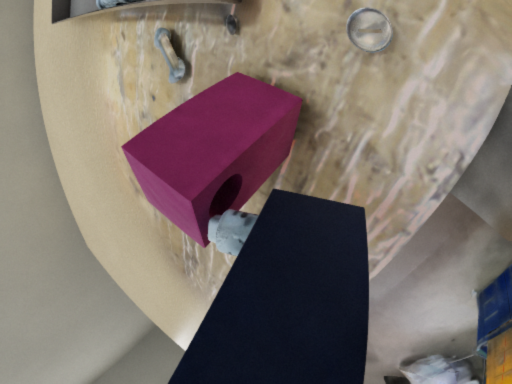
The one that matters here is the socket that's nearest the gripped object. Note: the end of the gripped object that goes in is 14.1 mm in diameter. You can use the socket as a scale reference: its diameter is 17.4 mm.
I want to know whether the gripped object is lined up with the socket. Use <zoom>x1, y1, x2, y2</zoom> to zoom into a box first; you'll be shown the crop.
<zoom>150, 130, 330, 310</zoom>
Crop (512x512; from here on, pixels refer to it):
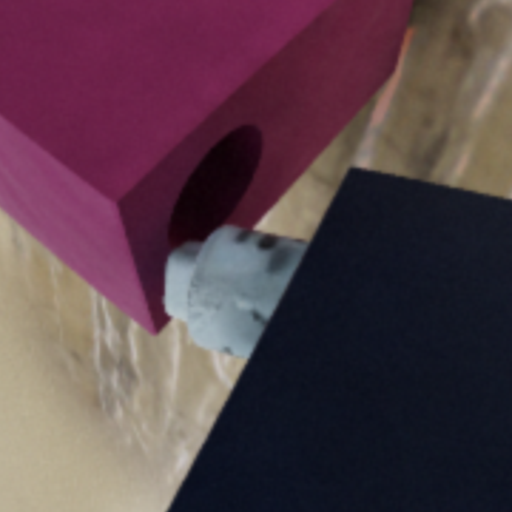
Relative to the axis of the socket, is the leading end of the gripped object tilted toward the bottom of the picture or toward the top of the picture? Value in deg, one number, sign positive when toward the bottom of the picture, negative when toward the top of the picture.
21
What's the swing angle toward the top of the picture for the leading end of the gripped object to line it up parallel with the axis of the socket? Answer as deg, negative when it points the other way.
21
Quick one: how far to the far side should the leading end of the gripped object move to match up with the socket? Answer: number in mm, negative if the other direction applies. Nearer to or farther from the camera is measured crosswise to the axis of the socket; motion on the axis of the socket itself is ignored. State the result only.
1.7
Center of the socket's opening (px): (217, 189)
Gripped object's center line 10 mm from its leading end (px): (259, 296)
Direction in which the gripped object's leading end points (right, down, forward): [-0.96, -0.18, 0.23]
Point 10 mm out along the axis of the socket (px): (286, 235)
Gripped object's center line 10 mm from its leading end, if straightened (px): (245, 327)
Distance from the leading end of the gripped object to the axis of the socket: 11.1 mm
